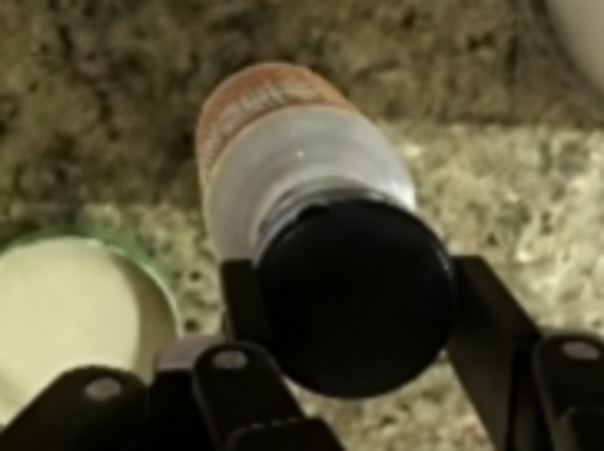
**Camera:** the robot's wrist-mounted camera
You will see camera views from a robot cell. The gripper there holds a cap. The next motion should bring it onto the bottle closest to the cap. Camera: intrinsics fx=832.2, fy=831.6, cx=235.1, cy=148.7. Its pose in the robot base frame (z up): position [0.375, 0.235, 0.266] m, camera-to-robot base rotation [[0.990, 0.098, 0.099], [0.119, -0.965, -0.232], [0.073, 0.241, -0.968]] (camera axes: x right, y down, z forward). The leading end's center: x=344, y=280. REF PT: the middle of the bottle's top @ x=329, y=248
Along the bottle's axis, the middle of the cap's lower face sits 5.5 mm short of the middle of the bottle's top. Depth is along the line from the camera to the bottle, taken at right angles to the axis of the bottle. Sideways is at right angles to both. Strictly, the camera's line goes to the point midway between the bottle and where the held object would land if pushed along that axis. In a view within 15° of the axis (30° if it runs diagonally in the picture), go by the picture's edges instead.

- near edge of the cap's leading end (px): x=301, y=195
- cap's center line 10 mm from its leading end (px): x=352, y=297
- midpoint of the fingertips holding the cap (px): x=347, y=301
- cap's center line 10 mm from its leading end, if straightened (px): x=354, y=300
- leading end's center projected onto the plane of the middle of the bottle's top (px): x=339, y=270

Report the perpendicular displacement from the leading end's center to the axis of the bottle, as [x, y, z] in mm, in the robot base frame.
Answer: [-2.7, 4.6, 0.0]

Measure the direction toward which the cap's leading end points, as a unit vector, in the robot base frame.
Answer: [0.05, -0.06, -1.00]

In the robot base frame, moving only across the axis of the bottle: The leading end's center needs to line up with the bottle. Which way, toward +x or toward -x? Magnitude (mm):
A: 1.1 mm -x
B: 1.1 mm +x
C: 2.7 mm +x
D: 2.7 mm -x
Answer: D

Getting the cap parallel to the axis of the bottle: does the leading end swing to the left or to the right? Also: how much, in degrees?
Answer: 0.3° left

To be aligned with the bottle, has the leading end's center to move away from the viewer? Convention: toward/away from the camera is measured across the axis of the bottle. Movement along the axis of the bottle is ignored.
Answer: no

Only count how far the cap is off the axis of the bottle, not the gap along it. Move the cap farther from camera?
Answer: No

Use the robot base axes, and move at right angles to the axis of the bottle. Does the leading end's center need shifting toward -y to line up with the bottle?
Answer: no

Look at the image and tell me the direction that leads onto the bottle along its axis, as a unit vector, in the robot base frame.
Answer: [0.00, 0.00, -1.00]
